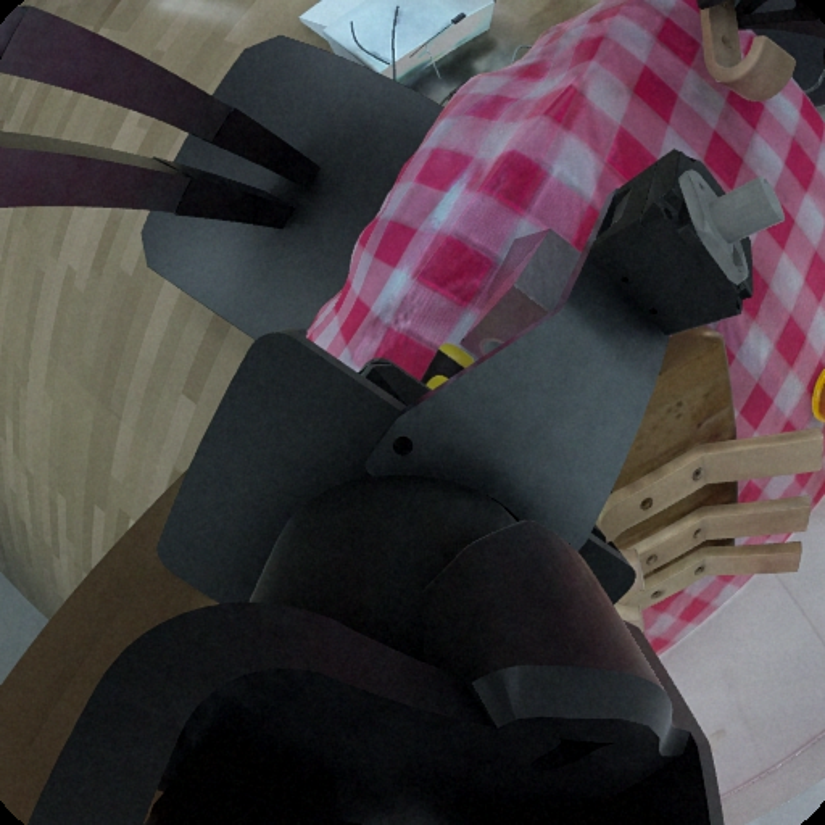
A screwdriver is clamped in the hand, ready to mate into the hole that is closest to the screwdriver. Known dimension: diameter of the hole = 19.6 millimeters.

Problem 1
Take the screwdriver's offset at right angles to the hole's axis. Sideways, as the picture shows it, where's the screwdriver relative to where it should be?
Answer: Too far left

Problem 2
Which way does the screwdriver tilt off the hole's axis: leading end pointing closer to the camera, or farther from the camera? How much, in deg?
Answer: Closer, 23°
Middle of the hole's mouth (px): x=503, y=357
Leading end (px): x=463, y=351
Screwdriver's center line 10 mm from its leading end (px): x=449, y=370
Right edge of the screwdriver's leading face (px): x=478, y=362
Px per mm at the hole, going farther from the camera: 1.1
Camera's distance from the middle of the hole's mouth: 17.0 cm
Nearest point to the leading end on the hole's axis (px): x=494, y=371
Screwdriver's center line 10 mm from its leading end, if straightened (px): x=451, y=369
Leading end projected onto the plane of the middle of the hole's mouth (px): x=472, y=337
